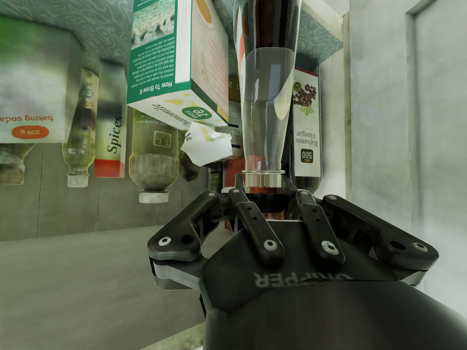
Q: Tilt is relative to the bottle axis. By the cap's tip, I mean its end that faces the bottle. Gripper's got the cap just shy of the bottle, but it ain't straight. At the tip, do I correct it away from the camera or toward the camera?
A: Toward

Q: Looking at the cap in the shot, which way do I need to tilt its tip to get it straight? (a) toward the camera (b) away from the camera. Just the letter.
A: a
